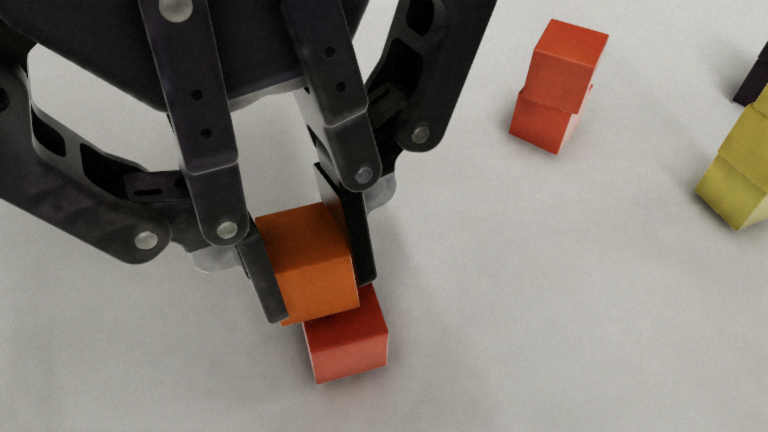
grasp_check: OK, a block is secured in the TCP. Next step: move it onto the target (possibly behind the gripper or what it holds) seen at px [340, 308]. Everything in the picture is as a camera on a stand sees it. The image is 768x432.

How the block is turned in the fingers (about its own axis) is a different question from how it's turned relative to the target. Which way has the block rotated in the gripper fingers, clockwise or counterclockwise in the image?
Clockwise
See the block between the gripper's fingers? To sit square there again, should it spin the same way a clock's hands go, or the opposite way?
It should spin the opposite way to a clock's hands, by 12°.
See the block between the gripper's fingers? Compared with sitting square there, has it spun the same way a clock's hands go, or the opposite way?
It has spun the same way as a clock's hands, by 12°.
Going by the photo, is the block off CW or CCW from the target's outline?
It's off 2° CW.
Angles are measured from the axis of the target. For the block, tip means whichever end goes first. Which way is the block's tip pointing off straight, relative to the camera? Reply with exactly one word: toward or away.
toward
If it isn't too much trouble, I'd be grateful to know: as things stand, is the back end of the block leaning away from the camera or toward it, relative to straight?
Away
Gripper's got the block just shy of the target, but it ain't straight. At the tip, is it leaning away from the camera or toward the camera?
Toward
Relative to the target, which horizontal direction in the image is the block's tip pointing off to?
Right
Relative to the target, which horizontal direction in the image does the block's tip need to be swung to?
Left
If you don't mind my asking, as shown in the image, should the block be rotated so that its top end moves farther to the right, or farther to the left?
Its top end should move 5° farther to the right.
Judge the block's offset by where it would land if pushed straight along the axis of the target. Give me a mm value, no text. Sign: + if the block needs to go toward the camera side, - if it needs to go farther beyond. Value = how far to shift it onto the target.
7
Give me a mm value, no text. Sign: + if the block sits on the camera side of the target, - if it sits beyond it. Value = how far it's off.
-7
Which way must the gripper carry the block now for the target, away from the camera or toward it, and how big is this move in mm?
Toward the camera, 7 mm.
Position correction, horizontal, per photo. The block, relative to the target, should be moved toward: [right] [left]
Right
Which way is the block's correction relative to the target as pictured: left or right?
Right
